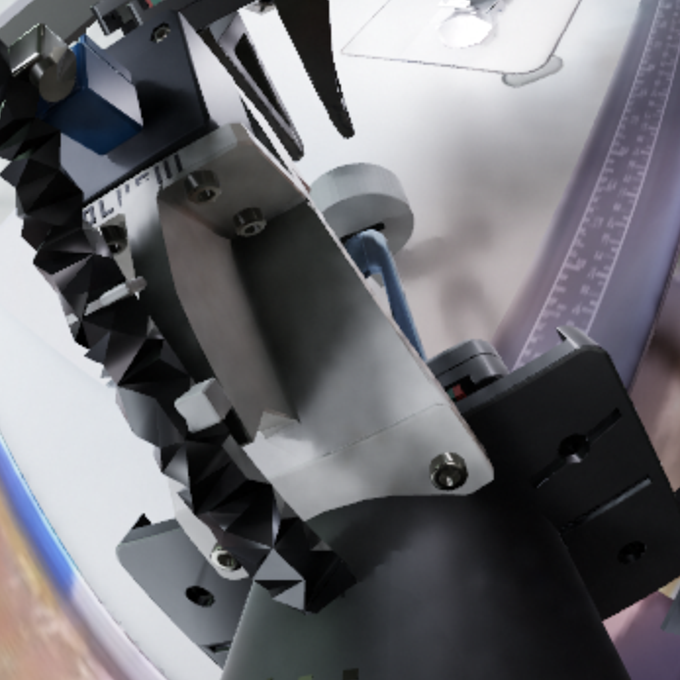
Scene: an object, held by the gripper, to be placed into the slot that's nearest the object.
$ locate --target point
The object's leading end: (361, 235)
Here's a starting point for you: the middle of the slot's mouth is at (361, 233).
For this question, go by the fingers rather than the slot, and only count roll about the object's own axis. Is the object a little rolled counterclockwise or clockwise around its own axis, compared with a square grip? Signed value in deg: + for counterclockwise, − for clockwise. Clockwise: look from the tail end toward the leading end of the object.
1

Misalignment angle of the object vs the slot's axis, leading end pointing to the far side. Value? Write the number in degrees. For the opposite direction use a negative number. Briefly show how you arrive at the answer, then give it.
If it were straight, the object would be seen about 49° from end-on
It's seen about 49° from end-on
Its tail end leans 49 - 49 = 0°
Answer: 0

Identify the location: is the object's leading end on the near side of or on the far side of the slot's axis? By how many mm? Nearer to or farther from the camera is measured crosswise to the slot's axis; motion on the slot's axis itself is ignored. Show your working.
Leading end at (361, 235), slot at (361, 233)
Gap along the axis ≈ 3.9 mm
Pushed straight in, it lands at (359, 229)
Its miss has a component of 4.6 px to the near side
Scale that way ≈ 1.48 px/mm
Offset = 4.6 / 1.48 = 3.1 mm
Answer: near side, 3.1 mm

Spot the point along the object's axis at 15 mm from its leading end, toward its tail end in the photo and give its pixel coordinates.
(367, 261)

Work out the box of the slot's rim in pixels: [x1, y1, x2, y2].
[337, 221, 385, 245]

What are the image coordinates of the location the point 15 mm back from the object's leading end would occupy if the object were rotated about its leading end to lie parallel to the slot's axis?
(368, 261)
